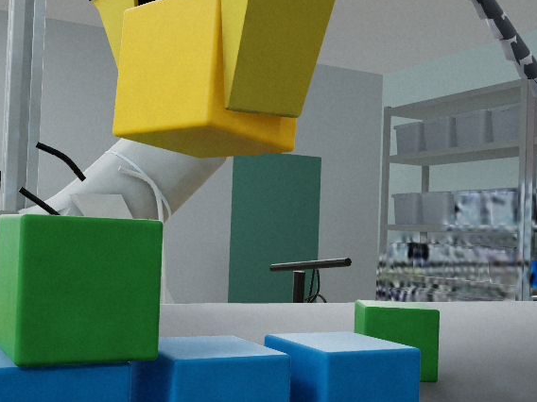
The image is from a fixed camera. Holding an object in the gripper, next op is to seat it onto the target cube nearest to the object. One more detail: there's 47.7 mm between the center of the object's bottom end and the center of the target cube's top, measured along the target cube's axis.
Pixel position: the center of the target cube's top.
x=207, y=345
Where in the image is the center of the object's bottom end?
x=203, y=144
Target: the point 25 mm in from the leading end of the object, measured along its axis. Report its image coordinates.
x=212, y=37
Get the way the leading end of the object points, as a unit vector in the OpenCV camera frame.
[-0.09, 0.99, -0.08]
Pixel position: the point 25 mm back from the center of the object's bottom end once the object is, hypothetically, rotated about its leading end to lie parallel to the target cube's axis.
x=207, y=35
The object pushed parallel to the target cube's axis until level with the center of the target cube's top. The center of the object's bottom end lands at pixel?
x=195, y=355
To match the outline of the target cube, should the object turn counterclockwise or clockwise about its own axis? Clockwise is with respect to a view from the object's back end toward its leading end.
Clockwise
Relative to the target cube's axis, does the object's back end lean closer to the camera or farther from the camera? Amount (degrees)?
Farther, 3.0°
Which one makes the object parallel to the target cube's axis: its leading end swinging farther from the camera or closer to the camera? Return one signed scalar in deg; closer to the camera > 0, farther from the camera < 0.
-3.0
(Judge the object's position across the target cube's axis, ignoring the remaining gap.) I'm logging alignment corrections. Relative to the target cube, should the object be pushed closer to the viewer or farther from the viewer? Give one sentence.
It should be pushed farther from the viewer.
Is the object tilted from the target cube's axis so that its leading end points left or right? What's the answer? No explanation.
Left
